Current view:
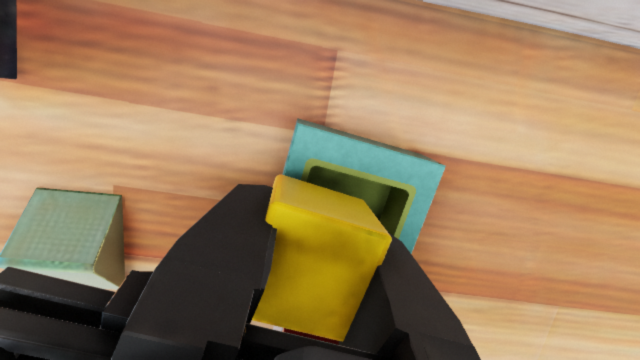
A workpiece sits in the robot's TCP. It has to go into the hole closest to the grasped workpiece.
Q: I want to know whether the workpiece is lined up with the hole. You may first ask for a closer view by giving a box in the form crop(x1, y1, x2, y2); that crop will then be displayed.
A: crop(150, 0, 510, 360)
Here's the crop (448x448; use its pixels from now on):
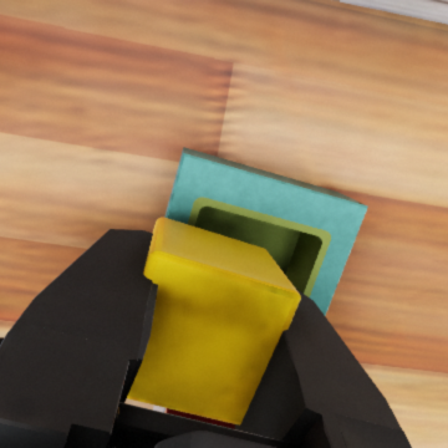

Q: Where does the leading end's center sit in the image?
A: (195, 285)

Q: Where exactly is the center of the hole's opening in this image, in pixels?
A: (244, 281)

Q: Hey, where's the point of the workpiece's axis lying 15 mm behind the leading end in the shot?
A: (199, 312)

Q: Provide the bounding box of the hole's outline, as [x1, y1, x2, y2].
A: [166, 204, 324, 350]

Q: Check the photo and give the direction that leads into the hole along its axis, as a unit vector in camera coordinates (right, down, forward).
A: [-0.07, -0.26, 0.96]

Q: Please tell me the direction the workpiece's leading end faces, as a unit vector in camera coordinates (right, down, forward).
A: [-0.09, -0.23, 0.97]

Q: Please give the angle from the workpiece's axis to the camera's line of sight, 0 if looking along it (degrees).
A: 22°

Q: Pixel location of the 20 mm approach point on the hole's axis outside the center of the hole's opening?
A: (257, 318)

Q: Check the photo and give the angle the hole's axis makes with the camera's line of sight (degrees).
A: 25°

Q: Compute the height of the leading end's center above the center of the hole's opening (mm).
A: 3.0 mm

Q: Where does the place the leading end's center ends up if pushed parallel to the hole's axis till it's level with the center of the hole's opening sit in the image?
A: (195, 281)

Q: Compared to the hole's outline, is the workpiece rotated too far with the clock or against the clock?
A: with

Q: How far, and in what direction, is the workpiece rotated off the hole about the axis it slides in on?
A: 3 degrees clockwise

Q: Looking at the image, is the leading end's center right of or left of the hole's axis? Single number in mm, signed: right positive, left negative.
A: -12.4

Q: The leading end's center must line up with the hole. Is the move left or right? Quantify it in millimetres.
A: Right, 12.4 mm

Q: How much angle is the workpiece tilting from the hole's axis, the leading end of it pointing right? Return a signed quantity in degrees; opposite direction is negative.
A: -1

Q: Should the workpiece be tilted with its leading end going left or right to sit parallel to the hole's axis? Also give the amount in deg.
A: Right, 1°

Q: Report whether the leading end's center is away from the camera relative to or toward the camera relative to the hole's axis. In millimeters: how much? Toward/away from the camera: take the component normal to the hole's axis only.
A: Toward, 3.1 mm

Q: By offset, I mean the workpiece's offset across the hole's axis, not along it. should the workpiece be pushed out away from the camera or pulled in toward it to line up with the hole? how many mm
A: pushed out away from the camera, 3.1 mm

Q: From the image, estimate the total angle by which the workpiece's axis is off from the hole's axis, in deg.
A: 2°
